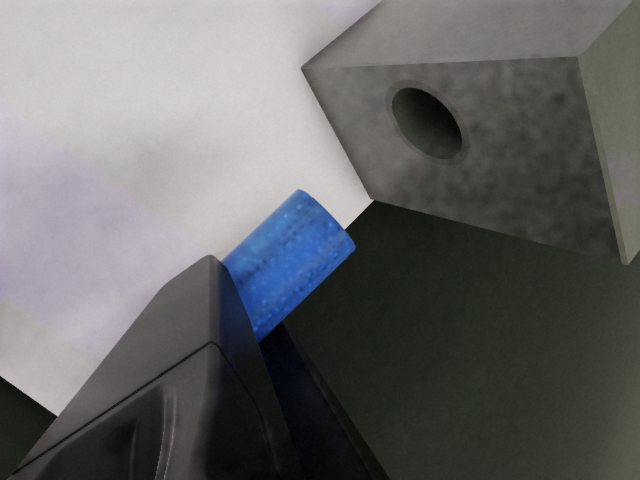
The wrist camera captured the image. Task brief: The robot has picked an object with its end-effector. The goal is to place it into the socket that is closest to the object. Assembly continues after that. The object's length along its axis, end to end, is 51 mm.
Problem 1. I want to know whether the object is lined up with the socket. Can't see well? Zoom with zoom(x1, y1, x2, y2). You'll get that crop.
zoom(160, 10, 530, 380)
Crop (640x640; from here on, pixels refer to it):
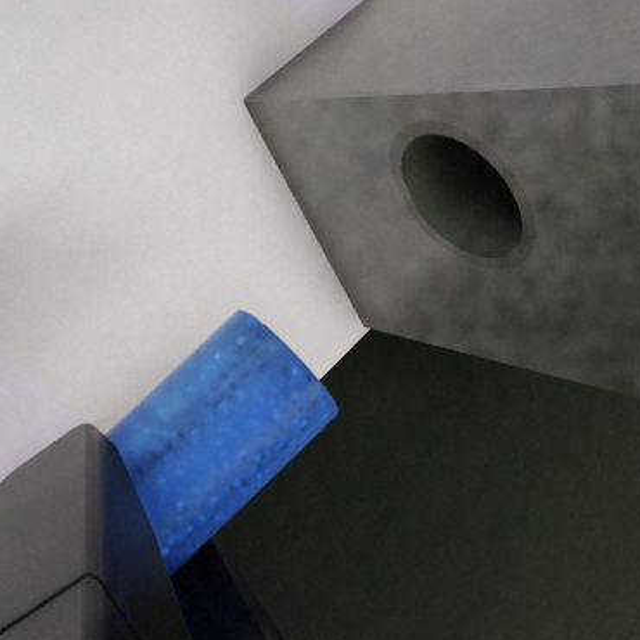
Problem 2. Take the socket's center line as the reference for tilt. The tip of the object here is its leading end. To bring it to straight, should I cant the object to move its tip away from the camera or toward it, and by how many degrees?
Tip away from the camera, 13°
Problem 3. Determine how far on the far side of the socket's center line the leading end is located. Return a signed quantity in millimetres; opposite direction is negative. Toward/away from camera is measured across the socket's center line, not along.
-0.1
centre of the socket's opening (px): [459, 198]
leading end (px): [292, 357]
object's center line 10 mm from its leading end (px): [221, 425]
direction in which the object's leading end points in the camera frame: [0.72, -0.69, 0.09]
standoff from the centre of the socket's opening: 27.1 mm
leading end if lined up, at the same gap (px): [293, 359]
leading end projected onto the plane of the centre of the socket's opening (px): [458, 196]
